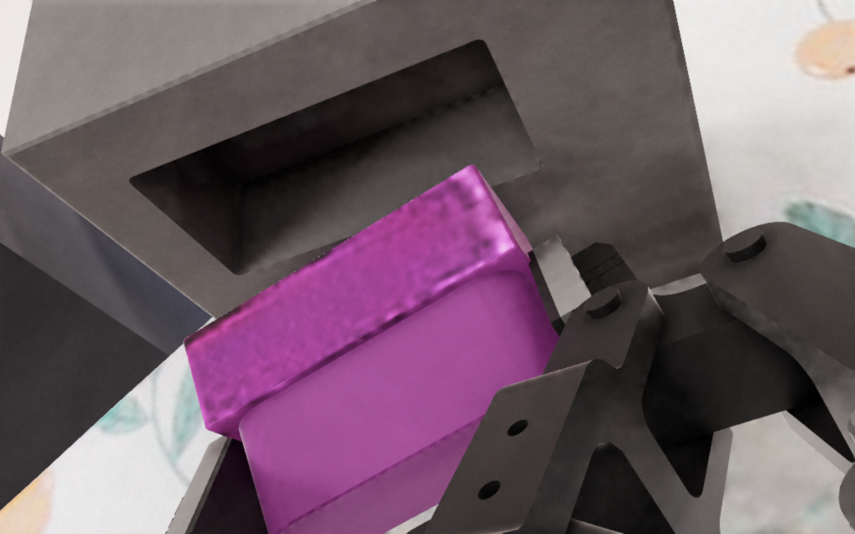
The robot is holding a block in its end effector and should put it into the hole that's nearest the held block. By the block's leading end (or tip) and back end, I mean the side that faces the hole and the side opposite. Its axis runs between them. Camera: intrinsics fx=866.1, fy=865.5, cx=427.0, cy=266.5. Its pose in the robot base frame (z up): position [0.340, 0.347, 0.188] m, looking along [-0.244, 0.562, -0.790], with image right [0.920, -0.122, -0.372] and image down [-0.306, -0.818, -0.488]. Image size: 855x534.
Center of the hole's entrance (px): [342, 173]
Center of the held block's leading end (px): [361, 286]
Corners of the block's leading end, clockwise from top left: [180, 340], [473, 162], [526, 237], [272, 386]
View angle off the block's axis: 58°
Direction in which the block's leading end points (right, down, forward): [-0.36, -0.78, 0.52]
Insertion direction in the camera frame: [-0.12, -0.82, 0.56]
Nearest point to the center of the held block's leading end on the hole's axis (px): [346, 221]
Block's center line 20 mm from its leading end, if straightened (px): [370, 376]
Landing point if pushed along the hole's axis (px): [357, 241]

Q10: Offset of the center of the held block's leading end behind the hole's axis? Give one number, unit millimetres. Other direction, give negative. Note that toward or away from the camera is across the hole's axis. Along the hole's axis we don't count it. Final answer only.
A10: 21.2

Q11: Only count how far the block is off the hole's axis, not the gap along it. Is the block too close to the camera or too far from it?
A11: Too far

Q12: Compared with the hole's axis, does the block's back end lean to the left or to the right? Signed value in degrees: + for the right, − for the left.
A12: 14

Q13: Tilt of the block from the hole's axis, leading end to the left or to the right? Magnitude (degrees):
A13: 14° left

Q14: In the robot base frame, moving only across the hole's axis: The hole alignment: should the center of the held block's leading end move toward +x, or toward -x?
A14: +x

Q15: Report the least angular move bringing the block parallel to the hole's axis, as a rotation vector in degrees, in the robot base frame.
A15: [-6, 0, -13]

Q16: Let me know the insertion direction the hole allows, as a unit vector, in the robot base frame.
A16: [0.00, 1.00, 0.00]

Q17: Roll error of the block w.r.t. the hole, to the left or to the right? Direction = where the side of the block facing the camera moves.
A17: Left

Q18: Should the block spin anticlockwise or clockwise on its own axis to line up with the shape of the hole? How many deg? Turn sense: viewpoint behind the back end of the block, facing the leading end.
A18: 3° clockwise
